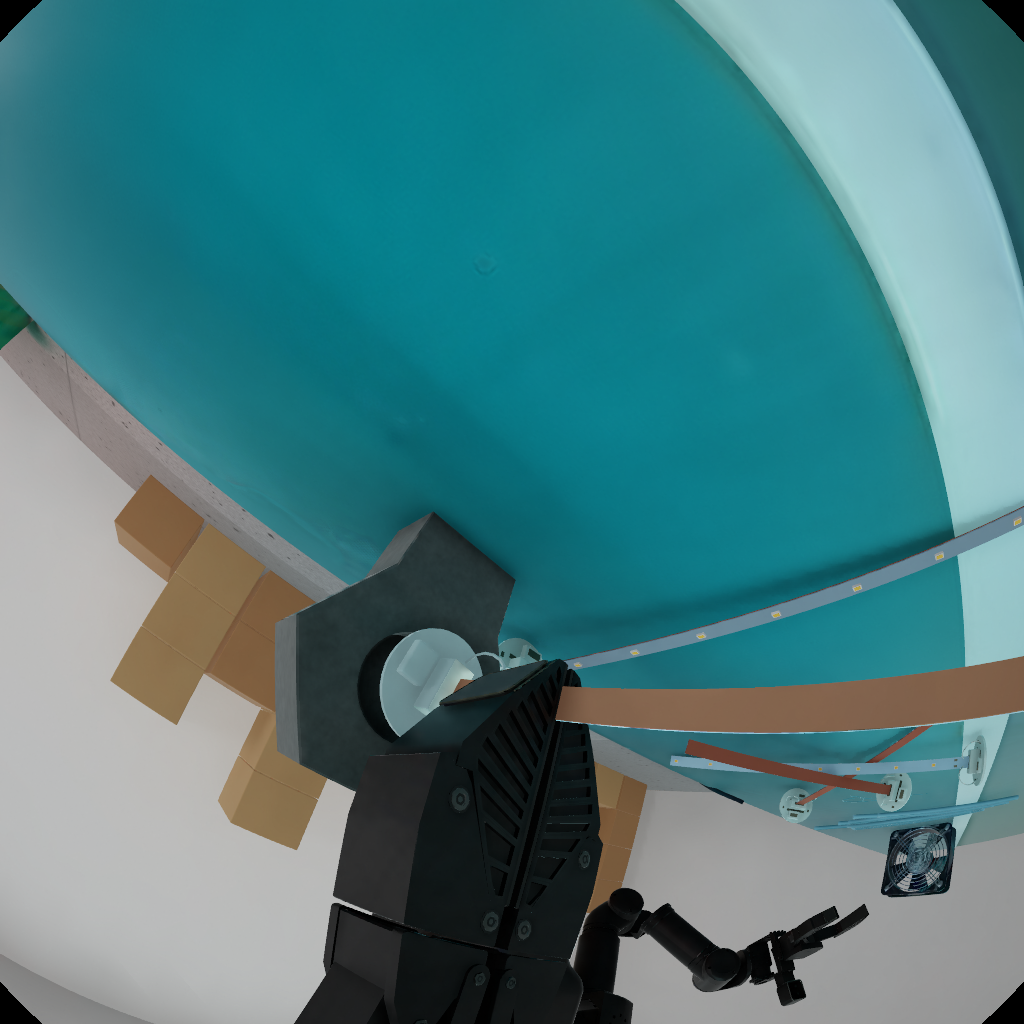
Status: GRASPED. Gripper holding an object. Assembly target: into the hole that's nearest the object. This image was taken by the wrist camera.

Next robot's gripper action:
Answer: Swing the object's tail end 5° toward the top of the picture and 3° nearer to the camera, pivoting on its leading end. Shift the object 0.8 mm further from the camera. Then guide it straight in.
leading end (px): (432, 688)
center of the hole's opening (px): (411, 689)
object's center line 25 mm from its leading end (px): (479, 694)
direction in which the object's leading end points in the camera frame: [-0.69, 0.21, 0.69]
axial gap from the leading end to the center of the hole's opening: 16.6 mm
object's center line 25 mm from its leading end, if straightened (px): (476, 688)
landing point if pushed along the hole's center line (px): (409, 688)
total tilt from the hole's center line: 5°
